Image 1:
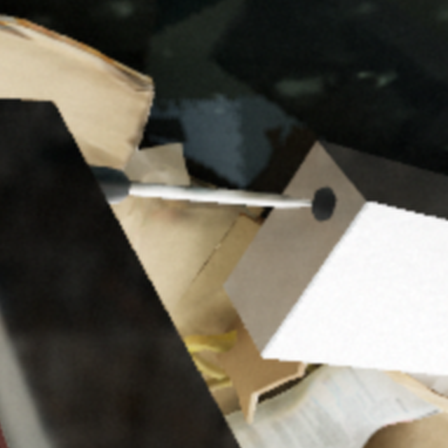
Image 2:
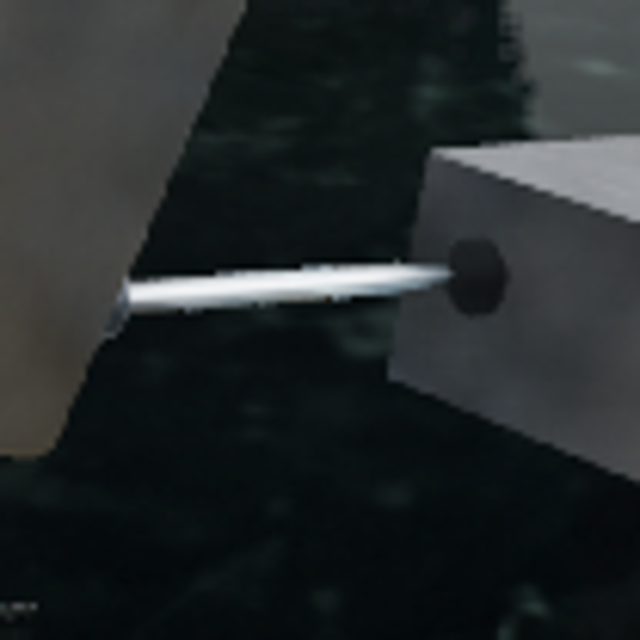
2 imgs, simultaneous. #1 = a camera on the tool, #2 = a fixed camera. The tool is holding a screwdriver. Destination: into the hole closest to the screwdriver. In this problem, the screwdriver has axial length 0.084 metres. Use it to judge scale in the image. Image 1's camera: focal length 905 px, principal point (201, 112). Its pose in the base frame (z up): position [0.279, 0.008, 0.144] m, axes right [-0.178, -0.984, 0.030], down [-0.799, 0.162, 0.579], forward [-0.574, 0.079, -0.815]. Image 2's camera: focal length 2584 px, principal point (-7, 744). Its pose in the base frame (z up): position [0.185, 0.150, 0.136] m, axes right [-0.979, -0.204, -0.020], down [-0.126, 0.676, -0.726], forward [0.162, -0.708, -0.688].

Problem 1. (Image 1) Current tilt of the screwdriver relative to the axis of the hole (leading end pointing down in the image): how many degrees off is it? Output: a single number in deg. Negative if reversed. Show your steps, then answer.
Leading end at (309, 203)
30 mm back along its center line: (137, 188)
If it were straight, that would be at (141, 165)
The difference has a component of 23.9 px down in the image
At about 7.65 px/mm, that's 23.9 / 7.65 = 3.1 mm
Its rear end leans asin(3.1 / 30) = 6° that way, so its leading end points up in the image
So: -6

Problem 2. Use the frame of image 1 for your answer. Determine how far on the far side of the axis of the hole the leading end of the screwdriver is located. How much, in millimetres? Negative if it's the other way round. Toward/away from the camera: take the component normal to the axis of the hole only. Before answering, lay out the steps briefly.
Image 1: leading end at (309, 203), hole at (323, 204)
Image 2: leading end at (446, 274), hole at (475, 277)
Let g be the gap along the axis, d the offset away from image 1's camera, and s the offset downward in image 1
s ≈ 0.4 mm
In image 1 it looks 2.0 mm out along the axis: 0.74 g + 0.67 d = 2.0
In image 2 it looks -0.4 mm across the axis (down is positive): 0.99 d - 0.16 s = -0.4
Solving: g = 3.0 mm, d = -0.3 mm
So: -0.3
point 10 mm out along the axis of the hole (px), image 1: (273, 192)
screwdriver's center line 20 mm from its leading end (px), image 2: (248, 289)
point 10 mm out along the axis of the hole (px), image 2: (370, 288)
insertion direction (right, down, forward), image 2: [0.78, -0.18, 0.60]
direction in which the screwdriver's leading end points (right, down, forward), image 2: [0.71, -0.17, 0.68]
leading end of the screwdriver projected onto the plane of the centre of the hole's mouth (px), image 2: (478, 270)
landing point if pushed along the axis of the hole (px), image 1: (324, 206)
